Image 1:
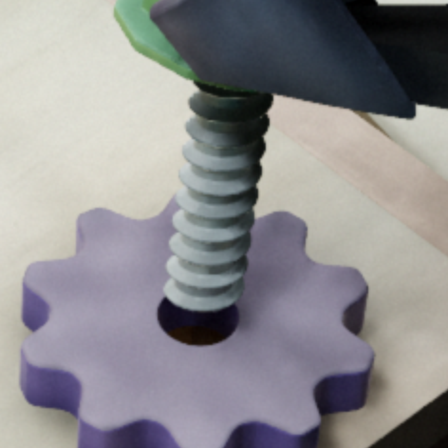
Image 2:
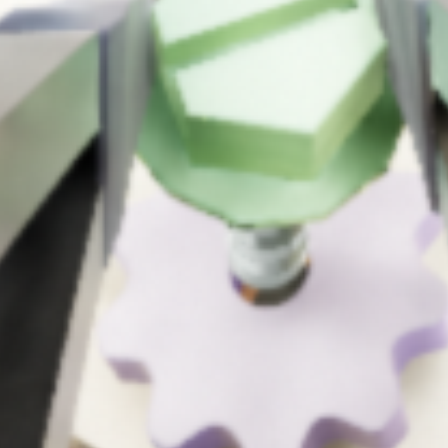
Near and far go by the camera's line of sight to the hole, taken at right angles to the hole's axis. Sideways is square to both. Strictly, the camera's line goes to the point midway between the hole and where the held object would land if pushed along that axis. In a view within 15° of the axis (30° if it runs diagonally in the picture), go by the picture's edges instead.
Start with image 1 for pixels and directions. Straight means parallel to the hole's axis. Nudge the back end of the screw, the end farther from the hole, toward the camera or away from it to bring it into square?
Toward the camera

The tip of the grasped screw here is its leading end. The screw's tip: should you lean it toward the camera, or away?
away

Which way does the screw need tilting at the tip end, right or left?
Right

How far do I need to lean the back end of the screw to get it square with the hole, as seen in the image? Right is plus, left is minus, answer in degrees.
-3°

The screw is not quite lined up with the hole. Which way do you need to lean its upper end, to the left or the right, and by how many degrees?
To the left, 3°
